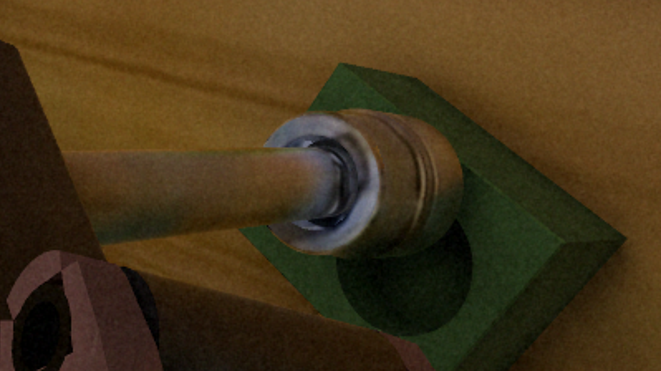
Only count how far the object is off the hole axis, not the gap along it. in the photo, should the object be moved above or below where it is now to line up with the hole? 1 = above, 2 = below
2

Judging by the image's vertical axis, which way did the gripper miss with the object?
Up

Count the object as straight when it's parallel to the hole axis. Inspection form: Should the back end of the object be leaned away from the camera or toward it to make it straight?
The back end should be leaned 3° away from the camera.

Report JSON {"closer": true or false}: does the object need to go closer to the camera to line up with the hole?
{"closer": false}

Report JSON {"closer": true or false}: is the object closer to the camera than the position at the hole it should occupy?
{"closer": true}
